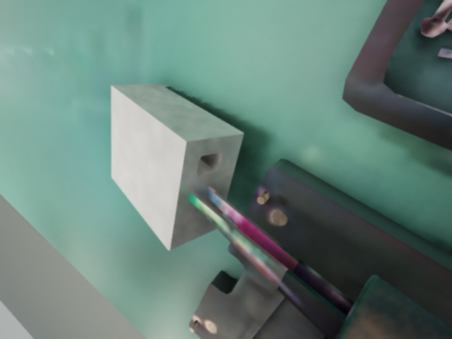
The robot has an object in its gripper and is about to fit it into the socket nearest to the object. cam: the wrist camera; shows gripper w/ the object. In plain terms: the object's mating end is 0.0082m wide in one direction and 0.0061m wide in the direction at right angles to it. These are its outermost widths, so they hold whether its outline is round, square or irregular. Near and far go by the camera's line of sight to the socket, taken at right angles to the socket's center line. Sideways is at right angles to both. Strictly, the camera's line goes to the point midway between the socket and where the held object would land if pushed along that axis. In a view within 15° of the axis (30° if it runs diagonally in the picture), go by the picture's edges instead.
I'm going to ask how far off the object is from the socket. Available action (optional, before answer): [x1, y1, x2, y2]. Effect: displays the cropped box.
[140, 130, 270, 260]
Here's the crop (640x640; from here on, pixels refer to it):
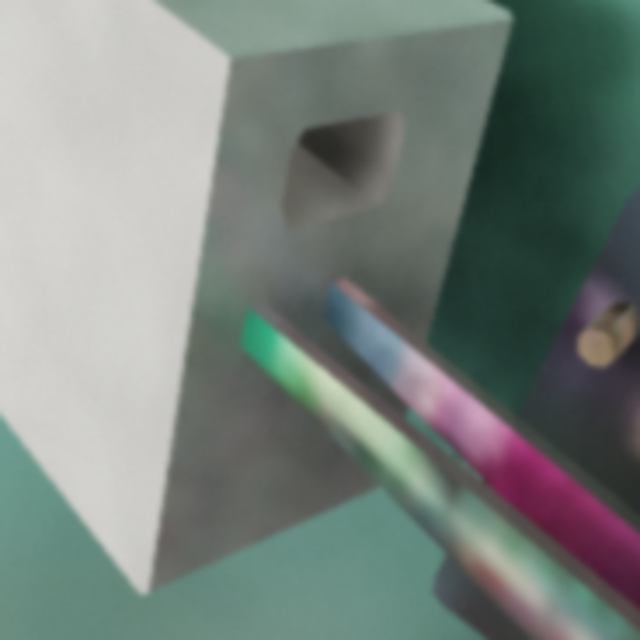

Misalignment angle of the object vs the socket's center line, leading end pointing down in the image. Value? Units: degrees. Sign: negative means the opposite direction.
0

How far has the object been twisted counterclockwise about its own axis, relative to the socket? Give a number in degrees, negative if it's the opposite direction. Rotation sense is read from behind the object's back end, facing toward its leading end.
0

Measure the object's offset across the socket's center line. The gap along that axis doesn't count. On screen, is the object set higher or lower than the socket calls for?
lower

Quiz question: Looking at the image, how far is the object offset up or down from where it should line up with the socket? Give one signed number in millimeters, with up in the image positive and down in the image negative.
-9.3 mm
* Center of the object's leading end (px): (293, 310)
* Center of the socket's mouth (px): (344, 170)
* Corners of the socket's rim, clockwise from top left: (295, 131), (409, 108), (387, 204), (276, 233)
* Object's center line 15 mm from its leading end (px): (442, 443)
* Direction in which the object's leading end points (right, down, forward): [-0.66, -0.49, 0.57]
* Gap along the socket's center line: 0.9 mm
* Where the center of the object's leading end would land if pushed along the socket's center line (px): (285, 302)
